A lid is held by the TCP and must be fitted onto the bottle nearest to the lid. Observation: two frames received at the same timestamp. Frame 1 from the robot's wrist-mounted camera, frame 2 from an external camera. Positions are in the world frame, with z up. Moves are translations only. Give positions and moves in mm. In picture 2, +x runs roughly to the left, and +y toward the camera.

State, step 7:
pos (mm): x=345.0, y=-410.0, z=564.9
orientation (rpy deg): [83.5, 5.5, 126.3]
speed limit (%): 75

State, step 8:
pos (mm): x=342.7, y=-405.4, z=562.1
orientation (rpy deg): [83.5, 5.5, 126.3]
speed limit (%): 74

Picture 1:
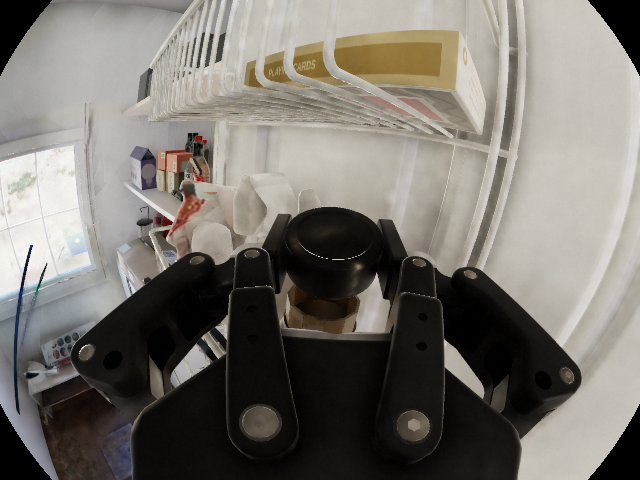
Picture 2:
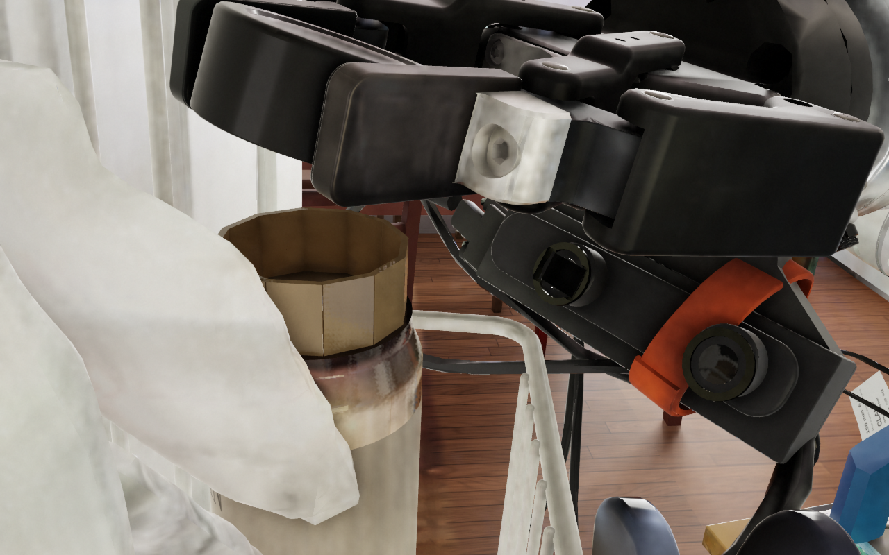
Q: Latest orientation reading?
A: [83.5, 5.5, 126.3]

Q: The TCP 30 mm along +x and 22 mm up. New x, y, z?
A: x=372.7, y=-405.4, z=584.1

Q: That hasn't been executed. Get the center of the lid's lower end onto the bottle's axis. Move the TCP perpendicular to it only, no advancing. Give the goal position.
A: x=342.4, y=-405.0, z=562.1

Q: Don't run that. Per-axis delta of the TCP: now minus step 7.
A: x=-2.3, y=4.6, z=-2.8
